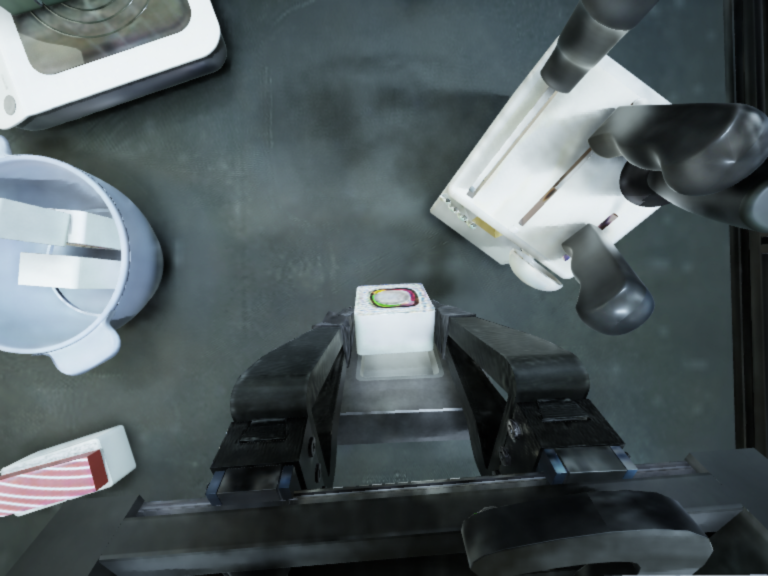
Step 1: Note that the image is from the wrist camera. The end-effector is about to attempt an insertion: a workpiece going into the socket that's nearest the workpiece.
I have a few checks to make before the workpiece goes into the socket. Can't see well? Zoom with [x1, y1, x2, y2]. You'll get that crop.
[300, 250, 480, 430]
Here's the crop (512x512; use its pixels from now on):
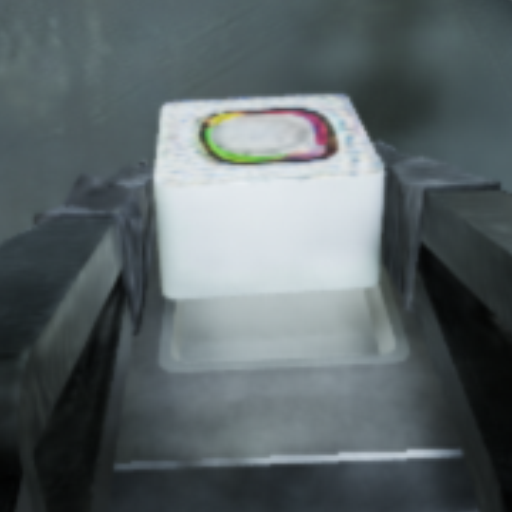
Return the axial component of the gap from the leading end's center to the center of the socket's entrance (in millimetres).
10.7
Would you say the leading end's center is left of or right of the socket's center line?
Left
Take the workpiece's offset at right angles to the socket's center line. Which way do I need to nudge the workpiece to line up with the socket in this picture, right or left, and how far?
Right, 2.6 mm
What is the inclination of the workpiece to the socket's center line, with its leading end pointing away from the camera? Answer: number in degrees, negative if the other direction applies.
-1
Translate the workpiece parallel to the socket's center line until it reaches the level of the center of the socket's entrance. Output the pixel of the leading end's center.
[264, 283]
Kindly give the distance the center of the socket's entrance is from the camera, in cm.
15.8 cm
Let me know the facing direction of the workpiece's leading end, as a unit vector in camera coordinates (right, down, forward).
[0.02, 0.92, 0.39]
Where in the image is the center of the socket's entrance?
[277, 288]
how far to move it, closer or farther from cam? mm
closer, 1.6 mm
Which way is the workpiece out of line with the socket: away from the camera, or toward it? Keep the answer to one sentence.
It is out of line away from the camera.
